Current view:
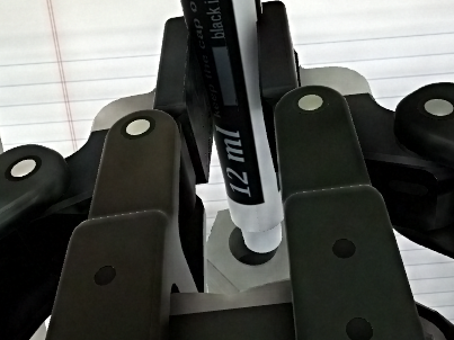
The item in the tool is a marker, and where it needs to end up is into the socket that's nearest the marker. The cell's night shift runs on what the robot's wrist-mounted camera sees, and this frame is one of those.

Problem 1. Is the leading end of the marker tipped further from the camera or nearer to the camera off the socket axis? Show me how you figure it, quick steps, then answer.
Leading end at (263, 237)
50 mm back along its center line: (240, 110)
If it were straight, that would be at (265, 135)
The difference has a component of 28.4 px further from the camera
At about 2.98 px/mm, that's 28.4 / 2.98 = 9.5 mm
Its back end leans asin(9.5 / 50) = 11° that way, so its leading end points nearer to the camera
Final answer: Nearer

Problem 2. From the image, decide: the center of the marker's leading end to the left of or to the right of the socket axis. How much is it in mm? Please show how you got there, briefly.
Leading end at (263, 237), socket at (253, 242)
Gap along the axis ≈ 20.8 mm
Pushed straight in, it lands at (262, 266)
Its miss has a component of 9.0 px to the right
Scale that way ≈ 2.8 px/mm
Offset = 9.0 / 2.8 = 3.2 mm
Final answer: 3.2 mm right

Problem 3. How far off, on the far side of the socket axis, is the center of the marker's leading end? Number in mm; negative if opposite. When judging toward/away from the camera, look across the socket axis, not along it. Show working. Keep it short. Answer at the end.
Leading end at (263, 237), socket at (253, 242)
Gap along the axis ≈ 20.8 mm
Pushed straight in, it lands at (262, 266)
Its miss has a component of 24.2 px nearer to the camera
Scale that way ≈ 2.57 px/mm
Offset = 24.2 / 2.57 = 9.4 mm
Final answer: -9.4

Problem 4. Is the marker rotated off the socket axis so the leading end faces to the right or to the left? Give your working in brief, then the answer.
Leading end at (263, 237)
50 mm back along its center line: (240, 110)
If it were straight, that would be at (265, 135)
The difference has a component of 25.6 px to the left
At about 4.01 px/mm, that's 25.6 / 4.01 = 6.4 mm
Its back end leans asin(6.4 / 50) = 7° that way, so its leading end points to the right
Final answer: Right
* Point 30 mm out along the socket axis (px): (253, 196)
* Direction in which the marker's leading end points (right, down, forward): [0.15, 0.78, 0.61]
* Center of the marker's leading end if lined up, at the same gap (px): (253, 211)
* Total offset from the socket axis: 10.0 mm
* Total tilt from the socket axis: 13°
